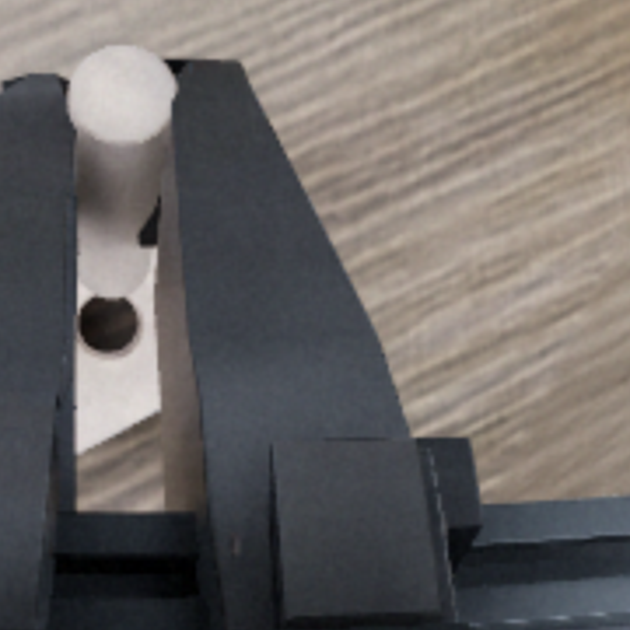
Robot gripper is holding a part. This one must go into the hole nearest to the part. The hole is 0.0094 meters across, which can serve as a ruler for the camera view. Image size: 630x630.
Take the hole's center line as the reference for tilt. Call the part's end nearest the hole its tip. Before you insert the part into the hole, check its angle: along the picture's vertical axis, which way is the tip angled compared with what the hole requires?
Down
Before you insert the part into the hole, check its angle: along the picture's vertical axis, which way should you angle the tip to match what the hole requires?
Up
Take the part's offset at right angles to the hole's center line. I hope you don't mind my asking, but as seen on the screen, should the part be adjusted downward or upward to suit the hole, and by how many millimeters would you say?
Downward, 8.6 mm
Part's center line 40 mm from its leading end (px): (116, 131)
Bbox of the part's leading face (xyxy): [73, 226, 150, 299]
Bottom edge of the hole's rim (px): (108, 360)
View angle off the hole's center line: 2°
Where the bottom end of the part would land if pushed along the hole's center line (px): (109, 266)
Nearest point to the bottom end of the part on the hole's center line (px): (111, 336)
